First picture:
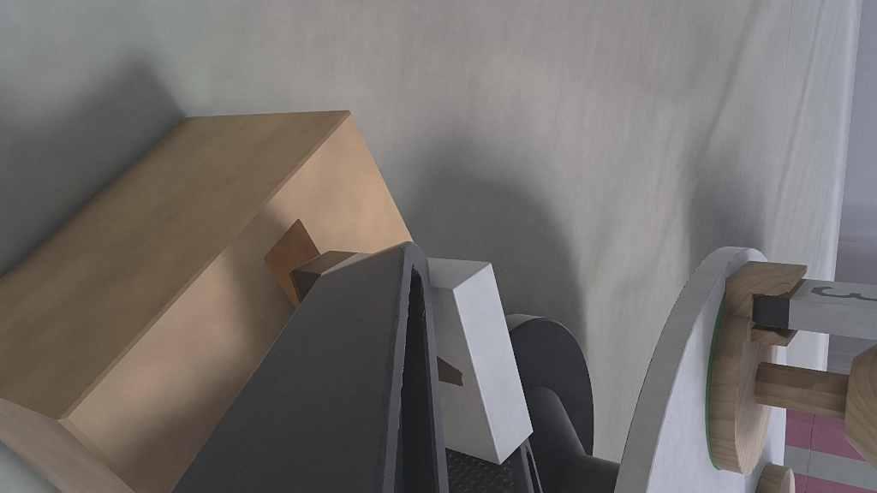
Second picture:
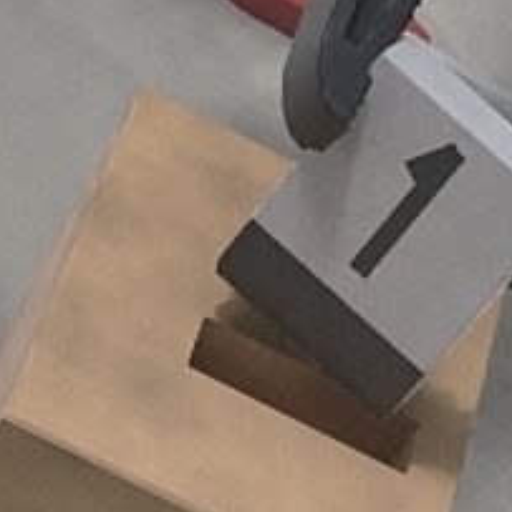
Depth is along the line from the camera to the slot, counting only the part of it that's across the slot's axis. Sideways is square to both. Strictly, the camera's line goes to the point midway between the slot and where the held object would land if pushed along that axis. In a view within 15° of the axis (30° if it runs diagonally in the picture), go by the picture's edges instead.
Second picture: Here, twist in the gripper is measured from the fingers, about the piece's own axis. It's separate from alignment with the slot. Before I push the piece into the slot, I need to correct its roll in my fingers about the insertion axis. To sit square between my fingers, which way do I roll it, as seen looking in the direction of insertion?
Counterclockwise
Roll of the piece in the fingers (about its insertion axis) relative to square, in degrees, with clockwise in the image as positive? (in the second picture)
17°
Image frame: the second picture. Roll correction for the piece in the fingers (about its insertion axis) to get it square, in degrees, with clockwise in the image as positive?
-17°
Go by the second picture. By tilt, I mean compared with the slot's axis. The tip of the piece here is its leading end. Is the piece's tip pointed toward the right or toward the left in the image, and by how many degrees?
Toward the left, 6°
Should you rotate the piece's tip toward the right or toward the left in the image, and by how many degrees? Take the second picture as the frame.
Toward the right, 6°
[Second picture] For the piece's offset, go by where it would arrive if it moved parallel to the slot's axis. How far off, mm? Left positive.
3.2 mm
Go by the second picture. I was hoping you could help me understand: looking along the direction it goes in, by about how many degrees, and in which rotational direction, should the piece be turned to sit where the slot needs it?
18° counterclockwise
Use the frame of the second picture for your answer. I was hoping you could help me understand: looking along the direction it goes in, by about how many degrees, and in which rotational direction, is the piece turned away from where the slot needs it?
18° clockwise
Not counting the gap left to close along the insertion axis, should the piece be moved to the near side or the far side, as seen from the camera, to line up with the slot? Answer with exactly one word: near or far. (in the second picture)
near
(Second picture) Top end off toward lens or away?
away
